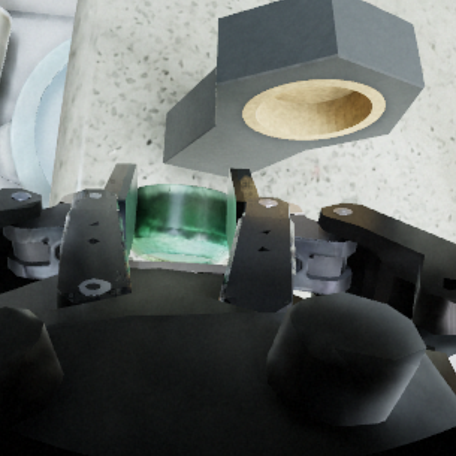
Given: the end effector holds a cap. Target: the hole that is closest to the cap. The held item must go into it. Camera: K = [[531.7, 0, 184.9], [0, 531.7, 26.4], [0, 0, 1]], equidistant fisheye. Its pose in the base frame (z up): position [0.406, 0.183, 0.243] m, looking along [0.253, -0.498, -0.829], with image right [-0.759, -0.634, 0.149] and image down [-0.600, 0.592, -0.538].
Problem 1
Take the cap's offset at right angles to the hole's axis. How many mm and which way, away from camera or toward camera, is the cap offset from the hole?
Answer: 17.0 mm away from the camera.

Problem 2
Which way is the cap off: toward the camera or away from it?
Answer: Away from the camera, 17.0 mm.

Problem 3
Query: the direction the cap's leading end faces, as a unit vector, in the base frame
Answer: [0.58, -0.81, 0.00]
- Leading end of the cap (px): [183, 198]
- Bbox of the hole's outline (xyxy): [255, 86, 372, 135]
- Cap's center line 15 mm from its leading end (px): [179, 238]
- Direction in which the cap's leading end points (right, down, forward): [0.07, -0.83, 0.55]
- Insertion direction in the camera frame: [0.06, -0.83, 0.55]
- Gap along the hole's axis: 26.6 mm
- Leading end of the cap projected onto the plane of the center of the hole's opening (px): [187, 132]
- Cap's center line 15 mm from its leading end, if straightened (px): [180, 238]
